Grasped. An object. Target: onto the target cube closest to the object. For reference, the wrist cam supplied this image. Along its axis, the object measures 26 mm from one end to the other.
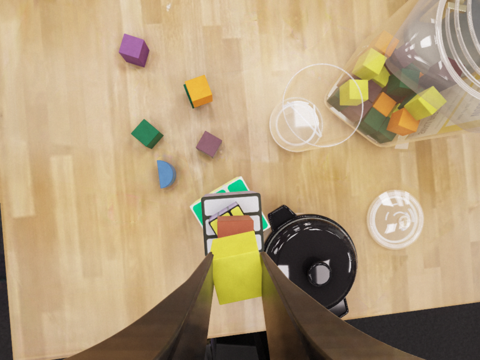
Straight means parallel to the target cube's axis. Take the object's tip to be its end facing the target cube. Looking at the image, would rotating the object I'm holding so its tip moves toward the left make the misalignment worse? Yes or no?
No
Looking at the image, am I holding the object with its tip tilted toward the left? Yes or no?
No
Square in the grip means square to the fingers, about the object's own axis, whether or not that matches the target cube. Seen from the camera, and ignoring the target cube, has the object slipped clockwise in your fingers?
No
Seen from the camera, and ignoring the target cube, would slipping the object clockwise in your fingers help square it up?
Yes
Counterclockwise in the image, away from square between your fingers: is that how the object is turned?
Yes
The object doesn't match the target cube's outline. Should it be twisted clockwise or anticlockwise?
clockwise
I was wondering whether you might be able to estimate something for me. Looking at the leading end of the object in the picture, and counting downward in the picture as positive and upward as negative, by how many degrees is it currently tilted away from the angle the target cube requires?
-11°
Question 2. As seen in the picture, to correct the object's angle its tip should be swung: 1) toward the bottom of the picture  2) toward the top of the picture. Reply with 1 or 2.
1
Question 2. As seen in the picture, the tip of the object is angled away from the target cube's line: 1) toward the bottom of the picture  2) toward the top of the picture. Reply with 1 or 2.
2
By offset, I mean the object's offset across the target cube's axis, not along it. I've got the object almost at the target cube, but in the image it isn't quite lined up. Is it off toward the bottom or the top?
bottom
